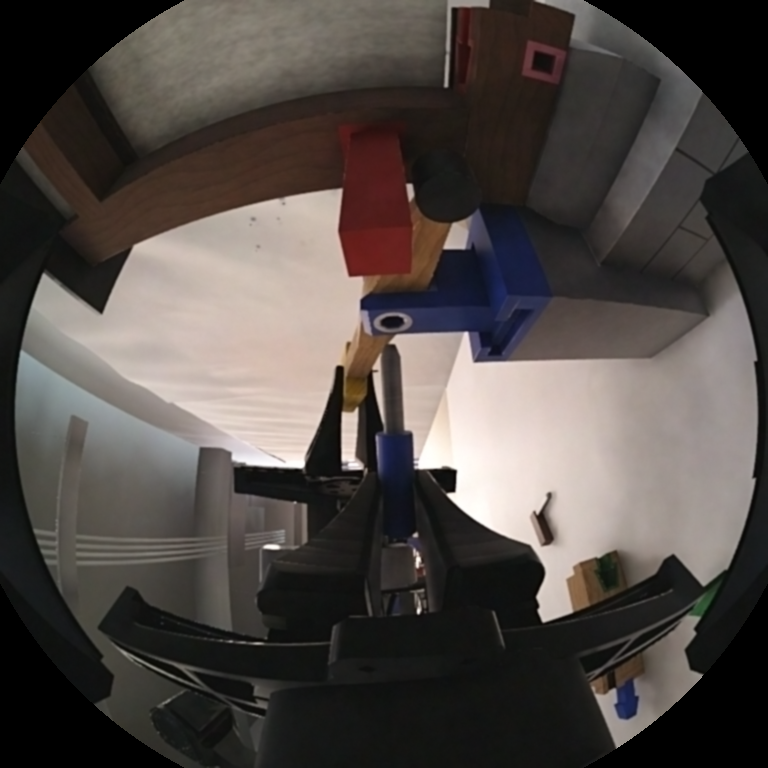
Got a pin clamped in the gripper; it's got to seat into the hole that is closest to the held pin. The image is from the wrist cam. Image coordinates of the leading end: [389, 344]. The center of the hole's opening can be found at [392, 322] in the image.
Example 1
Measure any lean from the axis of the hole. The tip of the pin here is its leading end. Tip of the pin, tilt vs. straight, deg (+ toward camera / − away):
19.4°

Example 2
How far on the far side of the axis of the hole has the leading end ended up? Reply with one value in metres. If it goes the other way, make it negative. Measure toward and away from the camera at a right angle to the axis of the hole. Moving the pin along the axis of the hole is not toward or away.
0.0025

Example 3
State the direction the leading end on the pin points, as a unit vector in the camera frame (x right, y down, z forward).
[-0.05, -1.00, 0.00]

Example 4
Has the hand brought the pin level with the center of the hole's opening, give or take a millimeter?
No

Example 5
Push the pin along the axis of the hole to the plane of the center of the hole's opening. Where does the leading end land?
[388, 326]
